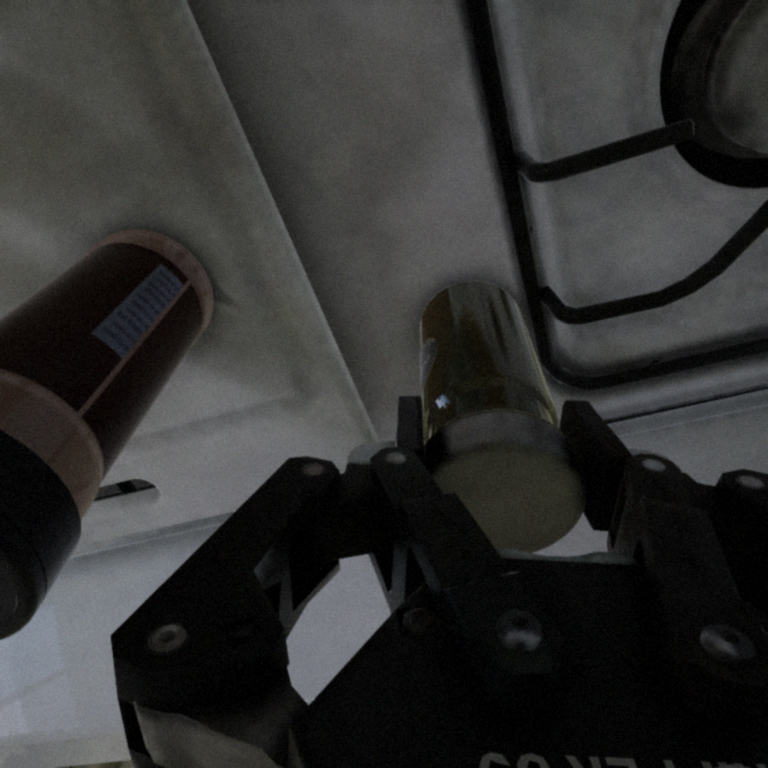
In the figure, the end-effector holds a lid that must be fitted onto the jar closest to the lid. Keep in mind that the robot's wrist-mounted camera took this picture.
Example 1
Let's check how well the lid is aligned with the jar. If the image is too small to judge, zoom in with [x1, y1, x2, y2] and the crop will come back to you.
[370, 280, 660, 570]
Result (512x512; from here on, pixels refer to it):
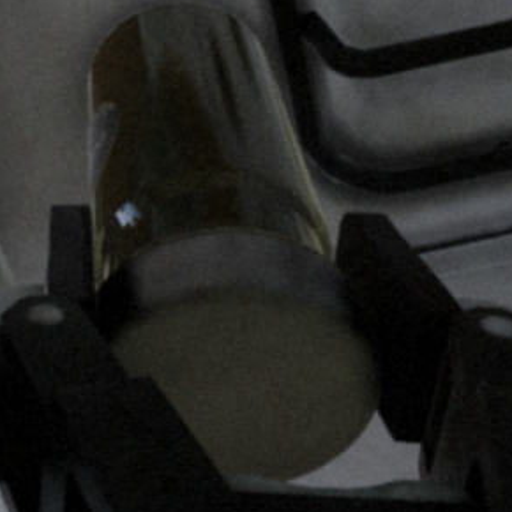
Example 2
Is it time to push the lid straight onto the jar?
No. Shift the lid 5 mm away from the camera. Then guide it straight on.
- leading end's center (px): (220, 337)
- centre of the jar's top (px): (218, 311)
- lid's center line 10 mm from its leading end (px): (228, 381)
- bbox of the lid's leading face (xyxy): [82, 226, 363, 431]
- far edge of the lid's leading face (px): (237, 431)
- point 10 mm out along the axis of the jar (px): (225, 352)
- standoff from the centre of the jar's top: 11 mm
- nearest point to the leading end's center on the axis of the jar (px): (226, 356)
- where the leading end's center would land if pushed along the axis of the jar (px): (213, 293)
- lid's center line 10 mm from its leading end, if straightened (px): (228, 382)
